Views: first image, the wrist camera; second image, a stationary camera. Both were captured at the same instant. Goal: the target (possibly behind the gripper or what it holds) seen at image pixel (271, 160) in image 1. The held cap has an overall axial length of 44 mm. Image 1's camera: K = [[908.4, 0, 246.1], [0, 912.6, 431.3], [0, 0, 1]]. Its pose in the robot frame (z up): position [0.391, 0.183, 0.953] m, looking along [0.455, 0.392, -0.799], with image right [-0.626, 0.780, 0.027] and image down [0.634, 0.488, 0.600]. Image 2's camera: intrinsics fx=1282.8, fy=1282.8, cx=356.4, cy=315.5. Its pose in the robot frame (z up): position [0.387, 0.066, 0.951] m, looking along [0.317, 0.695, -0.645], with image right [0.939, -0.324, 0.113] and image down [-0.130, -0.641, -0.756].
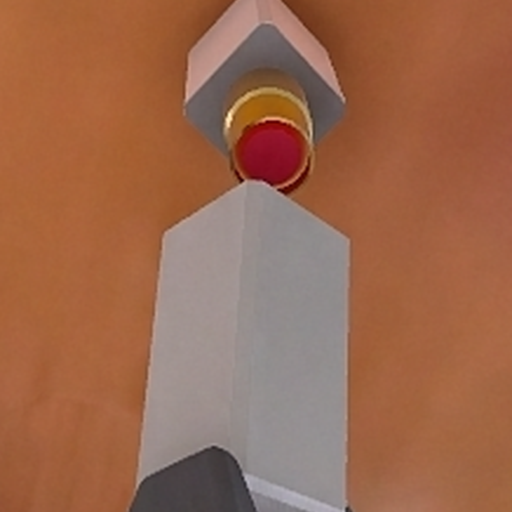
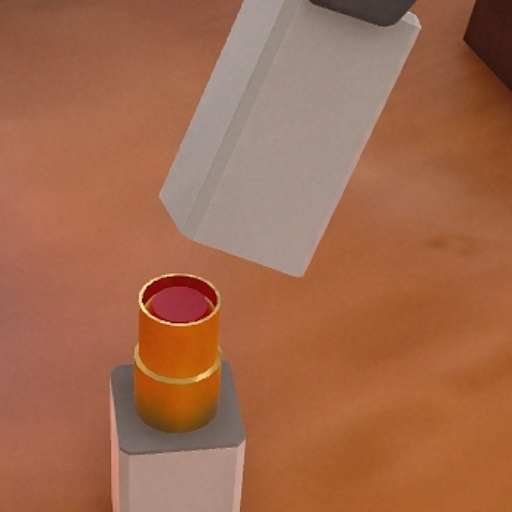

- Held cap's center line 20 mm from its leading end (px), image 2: (281, 122)
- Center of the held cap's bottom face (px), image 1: (256, 240)
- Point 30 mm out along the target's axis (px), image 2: (185, 142)
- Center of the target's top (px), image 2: (180, 299)
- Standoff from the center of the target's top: 9.0 mm

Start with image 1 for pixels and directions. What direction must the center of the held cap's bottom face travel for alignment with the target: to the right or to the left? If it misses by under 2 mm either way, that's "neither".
Right
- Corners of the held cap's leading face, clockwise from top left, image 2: (156, 192), (270, 234), (306, 280), (182, 237)
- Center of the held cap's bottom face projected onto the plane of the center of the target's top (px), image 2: (227, 278)

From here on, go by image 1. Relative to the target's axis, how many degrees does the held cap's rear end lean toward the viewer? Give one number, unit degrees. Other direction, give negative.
-30

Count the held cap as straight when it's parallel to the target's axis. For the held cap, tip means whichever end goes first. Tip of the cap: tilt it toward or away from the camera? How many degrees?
Away, 30°
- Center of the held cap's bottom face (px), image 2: (229, 235)

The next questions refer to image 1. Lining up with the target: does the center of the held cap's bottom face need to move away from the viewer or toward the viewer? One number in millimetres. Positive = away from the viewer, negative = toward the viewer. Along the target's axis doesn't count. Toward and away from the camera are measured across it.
-8.7

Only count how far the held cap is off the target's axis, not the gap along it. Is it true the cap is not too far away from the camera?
No
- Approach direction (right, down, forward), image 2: [-0.11, 0.76, 0.64]
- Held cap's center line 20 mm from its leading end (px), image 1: (248, 358)
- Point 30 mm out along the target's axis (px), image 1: (283, 246)
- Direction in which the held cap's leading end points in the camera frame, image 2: [-0.43, 0.87, 0.24]
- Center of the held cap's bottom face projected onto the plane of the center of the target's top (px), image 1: (254, 216)

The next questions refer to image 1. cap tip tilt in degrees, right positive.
8

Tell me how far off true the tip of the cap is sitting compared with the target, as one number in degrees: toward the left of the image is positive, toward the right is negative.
-8°

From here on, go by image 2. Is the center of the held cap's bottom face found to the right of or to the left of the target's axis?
Right

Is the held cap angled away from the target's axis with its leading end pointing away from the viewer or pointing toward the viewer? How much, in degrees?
23° toward

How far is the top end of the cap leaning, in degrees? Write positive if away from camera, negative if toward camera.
+23°
